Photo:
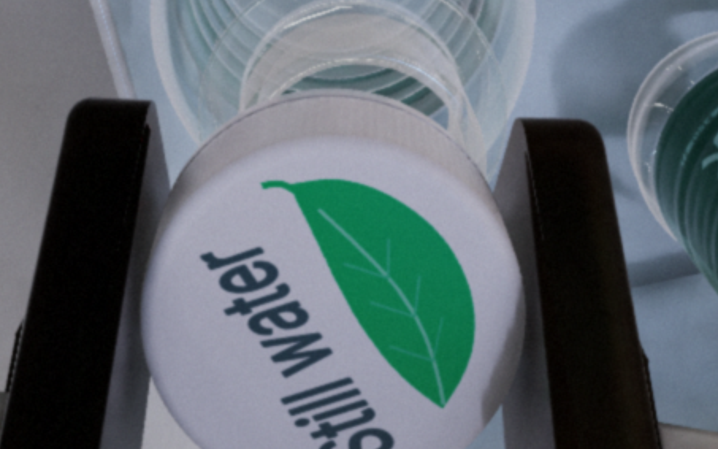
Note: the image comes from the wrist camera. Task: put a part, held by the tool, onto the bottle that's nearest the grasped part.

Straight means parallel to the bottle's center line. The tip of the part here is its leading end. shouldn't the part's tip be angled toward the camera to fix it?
yes
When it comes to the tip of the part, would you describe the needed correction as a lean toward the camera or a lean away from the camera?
Toward
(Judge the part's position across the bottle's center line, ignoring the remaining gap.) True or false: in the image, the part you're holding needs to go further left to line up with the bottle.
False
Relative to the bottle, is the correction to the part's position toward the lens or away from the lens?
Toward the lens
